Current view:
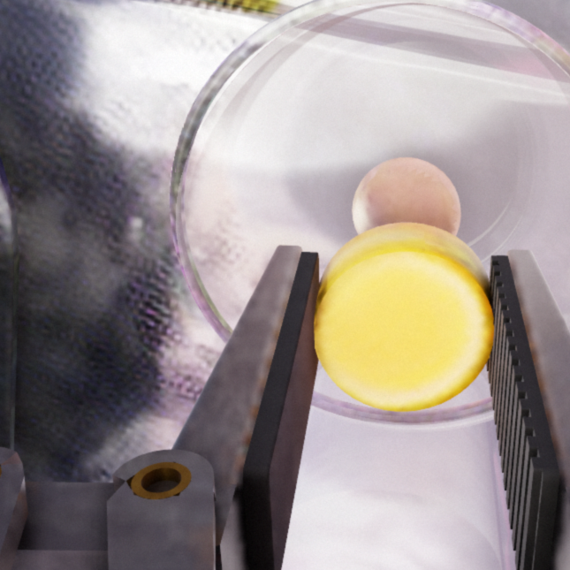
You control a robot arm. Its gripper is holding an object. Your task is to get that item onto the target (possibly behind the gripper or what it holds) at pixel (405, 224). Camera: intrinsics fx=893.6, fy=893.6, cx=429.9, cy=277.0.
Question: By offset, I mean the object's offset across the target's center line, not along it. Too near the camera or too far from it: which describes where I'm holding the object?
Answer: Too far from it.
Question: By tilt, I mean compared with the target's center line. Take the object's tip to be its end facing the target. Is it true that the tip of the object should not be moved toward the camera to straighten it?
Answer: No
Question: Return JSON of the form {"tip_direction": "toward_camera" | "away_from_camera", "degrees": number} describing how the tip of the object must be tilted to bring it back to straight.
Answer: {"tip_direction": "toward_camera", "degrees": 3}
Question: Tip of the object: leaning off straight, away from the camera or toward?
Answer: Away
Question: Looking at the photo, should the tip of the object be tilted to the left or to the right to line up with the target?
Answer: To the right.
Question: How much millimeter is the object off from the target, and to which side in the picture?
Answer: 2 mm to the right
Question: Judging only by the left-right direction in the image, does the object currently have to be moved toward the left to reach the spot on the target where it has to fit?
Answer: Yes
